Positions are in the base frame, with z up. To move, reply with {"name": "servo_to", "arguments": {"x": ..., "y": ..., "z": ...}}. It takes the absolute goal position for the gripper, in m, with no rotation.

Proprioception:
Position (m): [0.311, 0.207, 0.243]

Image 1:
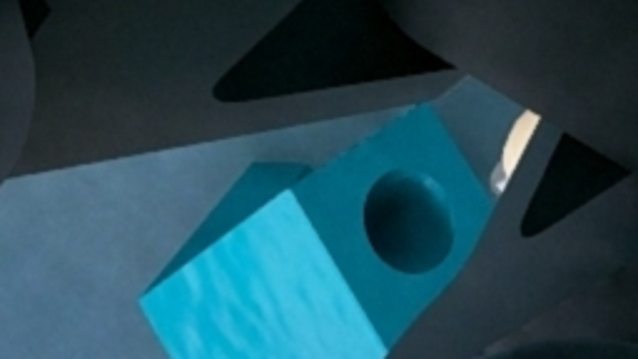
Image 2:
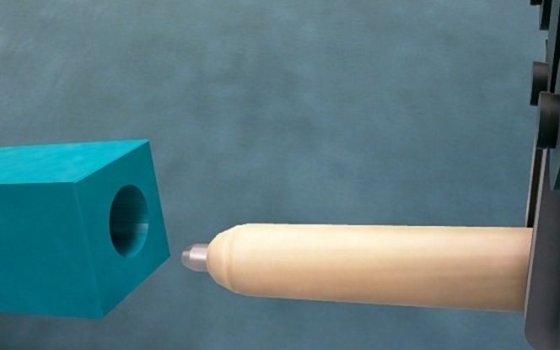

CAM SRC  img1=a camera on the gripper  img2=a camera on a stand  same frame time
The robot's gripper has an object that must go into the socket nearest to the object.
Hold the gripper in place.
{"name": "servo_to", "arguments": {"x": 0.311, "y": 0.207, "z": 0.243}}
